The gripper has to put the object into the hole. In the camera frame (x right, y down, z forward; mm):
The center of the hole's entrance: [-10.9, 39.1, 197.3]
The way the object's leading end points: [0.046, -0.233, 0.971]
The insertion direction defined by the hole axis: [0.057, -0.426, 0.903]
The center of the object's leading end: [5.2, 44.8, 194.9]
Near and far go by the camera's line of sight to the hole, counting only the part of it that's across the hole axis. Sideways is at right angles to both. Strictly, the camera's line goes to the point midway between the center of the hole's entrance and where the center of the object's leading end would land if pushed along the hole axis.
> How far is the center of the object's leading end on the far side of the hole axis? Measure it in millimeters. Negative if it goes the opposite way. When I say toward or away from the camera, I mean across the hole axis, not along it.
3
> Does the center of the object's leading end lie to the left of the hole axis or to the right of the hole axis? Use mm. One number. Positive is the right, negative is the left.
17
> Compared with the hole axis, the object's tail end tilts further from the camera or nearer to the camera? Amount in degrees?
12° nearer
